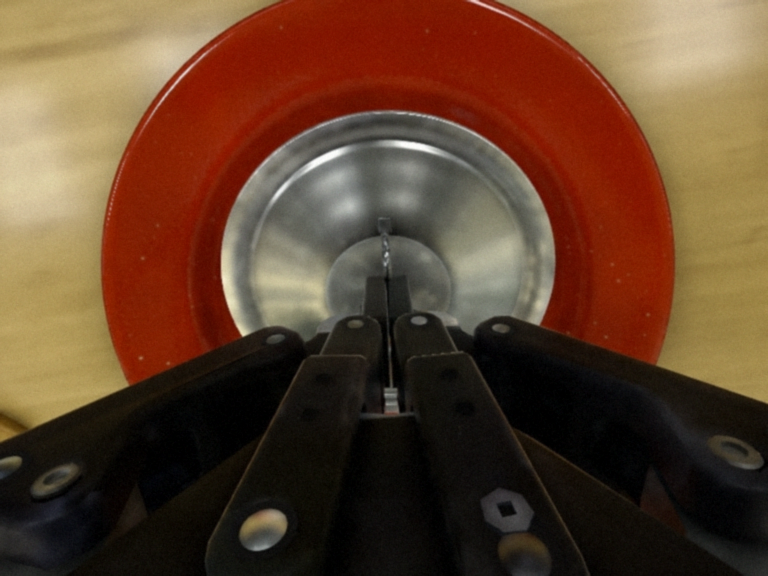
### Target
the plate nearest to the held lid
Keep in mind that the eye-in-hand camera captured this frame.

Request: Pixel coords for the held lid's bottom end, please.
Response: [387, 283]
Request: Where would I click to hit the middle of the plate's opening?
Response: [387, 301]
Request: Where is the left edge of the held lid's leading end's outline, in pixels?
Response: [245, 283]
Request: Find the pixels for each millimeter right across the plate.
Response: 2.2
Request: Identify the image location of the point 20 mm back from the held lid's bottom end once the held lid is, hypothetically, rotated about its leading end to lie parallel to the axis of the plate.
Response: [387, 294]
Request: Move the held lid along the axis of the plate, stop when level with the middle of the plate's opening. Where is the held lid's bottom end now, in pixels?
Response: [387, 273]
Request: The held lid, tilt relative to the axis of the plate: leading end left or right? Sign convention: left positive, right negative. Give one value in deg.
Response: 1
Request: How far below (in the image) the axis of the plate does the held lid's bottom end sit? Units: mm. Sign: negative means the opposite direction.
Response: -13.1
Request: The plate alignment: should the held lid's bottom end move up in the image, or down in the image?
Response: down
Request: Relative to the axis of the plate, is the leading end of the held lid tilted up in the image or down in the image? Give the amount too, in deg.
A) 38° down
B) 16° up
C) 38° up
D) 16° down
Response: B
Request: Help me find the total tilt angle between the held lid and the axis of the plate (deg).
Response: 16°
